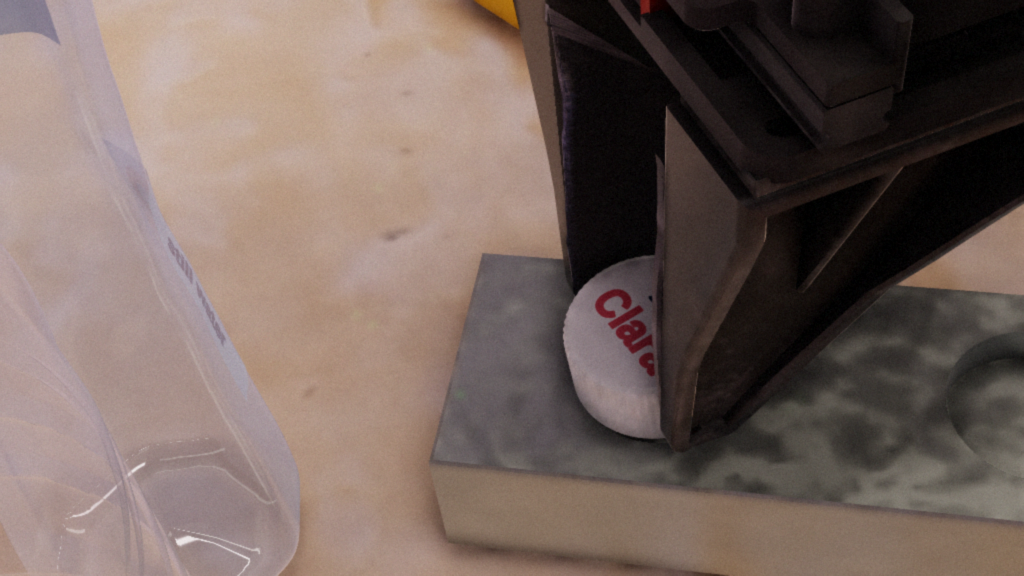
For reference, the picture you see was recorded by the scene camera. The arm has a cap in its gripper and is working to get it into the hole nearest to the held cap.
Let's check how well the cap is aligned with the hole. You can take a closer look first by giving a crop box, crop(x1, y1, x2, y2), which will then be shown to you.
crop(500, 240, 800, 540)
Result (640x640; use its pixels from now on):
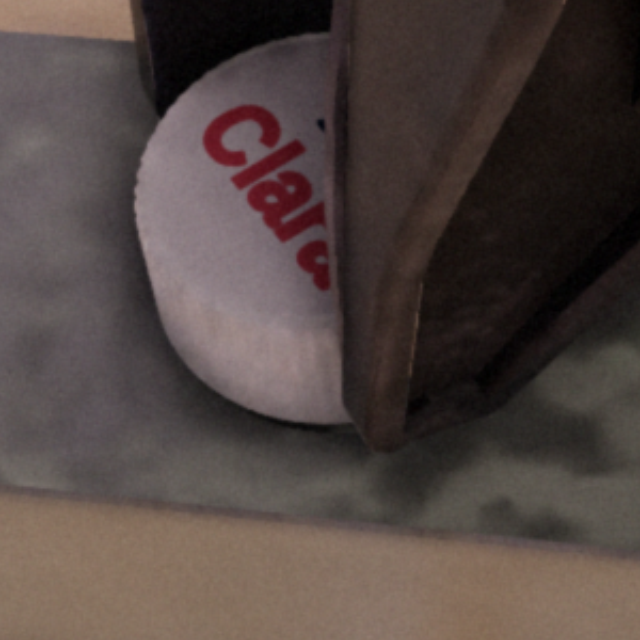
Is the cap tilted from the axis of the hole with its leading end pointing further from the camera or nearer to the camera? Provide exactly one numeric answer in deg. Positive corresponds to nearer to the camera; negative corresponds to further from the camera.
-2
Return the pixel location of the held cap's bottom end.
[338, 265]
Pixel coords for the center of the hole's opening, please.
[343, 276]
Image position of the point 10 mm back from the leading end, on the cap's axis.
[323, 195]
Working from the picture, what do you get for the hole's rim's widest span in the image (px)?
377
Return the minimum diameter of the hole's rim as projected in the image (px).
301
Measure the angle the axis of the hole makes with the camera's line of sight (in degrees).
37
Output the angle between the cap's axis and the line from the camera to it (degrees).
35
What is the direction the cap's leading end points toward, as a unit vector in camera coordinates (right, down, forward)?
[0.19, 0.60, 0.77]
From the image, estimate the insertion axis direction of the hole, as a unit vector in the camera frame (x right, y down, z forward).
[0.09, 0.64, 0.76]
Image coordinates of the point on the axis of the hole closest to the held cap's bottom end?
[342, 264]
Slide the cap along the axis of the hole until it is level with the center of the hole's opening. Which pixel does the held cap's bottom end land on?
[338, 278]
